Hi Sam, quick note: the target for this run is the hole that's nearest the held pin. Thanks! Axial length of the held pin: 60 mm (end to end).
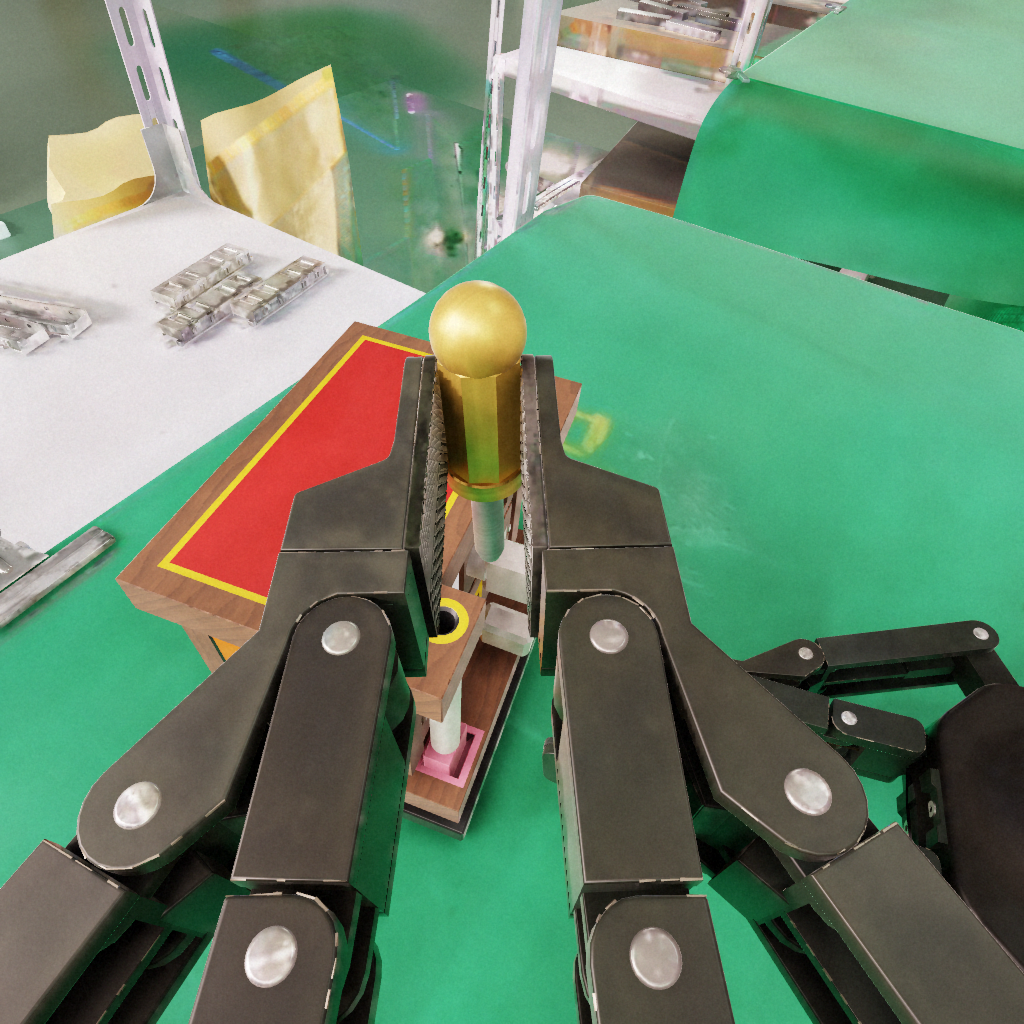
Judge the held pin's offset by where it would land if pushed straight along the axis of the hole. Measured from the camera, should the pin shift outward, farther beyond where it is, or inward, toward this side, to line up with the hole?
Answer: Outward
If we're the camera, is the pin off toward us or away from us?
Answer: toward us
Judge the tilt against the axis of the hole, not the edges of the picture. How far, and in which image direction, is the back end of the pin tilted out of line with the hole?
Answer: 5° to the left
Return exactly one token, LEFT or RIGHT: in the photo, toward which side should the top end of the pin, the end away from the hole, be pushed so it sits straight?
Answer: RIGHT
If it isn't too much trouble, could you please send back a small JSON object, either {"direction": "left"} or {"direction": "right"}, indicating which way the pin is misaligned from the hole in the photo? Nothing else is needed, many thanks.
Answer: {"direction": "right"}
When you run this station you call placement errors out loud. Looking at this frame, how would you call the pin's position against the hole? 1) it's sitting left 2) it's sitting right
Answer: 2
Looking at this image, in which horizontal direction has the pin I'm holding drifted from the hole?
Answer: To the right.
